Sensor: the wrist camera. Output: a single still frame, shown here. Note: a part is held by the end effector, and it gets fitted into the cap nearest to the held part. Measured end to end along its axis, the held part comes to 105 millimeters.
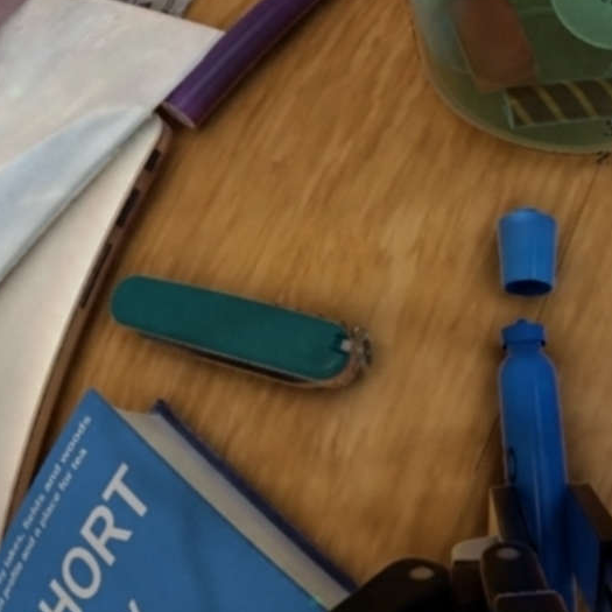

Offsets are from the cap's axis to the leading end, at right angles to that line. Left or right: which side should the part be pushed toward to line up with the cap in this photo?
right
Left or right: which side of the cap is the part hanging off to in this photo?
left
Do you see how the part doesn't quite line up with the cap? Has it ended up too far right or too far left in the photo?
It's ended up too far left.
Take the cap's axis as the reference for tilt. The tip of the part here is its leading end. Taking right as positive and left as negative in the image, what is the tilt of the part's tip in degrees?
-5.9°
